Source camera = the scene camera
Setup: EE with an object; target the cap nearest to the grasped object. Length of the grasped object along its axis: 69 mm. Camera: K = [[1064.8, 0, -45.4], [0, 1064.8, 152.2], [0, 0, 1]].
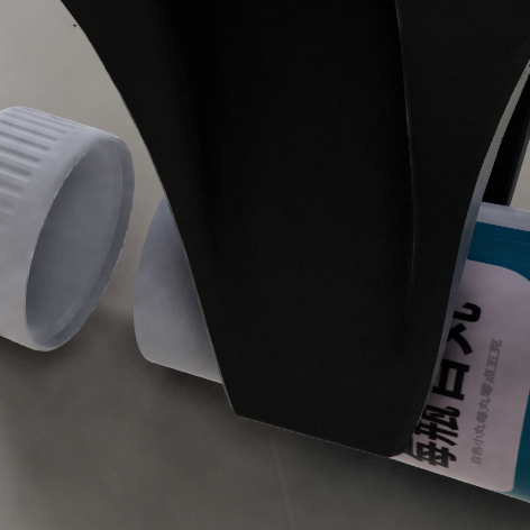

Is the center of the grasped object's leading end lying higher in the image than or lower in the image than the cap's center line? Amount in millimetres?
2.1 mm higher

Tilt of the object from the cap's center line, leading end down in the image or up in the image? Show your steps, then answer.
Leading end at [177, 265]
30 mm back along its center line: [377, 315]
If it were straight, that would be at [372, 336]
The difference has a component of 21.6 px up in the image
At about 7.09 px/mm, that's 21.6 / 7.09 = 3.0 mm
Its rear end leans asin(3.0 / 30) = 6° that way, so its leading end points down in the image
So: Down

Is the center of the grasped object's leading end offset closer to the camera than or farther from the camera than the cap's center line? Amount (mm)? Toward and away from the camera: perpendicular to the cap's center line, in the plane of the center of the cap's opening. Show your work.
Leading end at [177, 265], cap at [82, 244]
Gap along the axis ≈ 13.3 mm
Pushed straight in, it lands at [101, 237]
Its miss has a component of 15.1 px farther from the camera
Scale that way ≈ 2.3 px/mm
Offset = 15.1 / 2.3 = 6.6 mm
So: 6.6 mm farther

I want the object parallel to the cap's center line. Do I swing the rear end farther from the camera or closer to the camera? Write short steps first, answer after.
Leading end at [177, 265]
30 mm back along its center line: [377, 315]
If it were straight, that would be at [372, 336]
The difference has a component of 1.7 px closer to the camera
At about 0.9 px/mm, that's 1.7 / 0.9 = 1.9 mm
Its rear end leans asin(1.9 / 30) = 4° that way, so its leading end points farther from the camera
So: Farther

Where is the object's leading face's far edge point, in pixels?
[208, 276]

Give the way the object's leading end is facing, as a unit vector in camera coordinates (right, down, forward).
[-0.82, -0.18, 0.54]
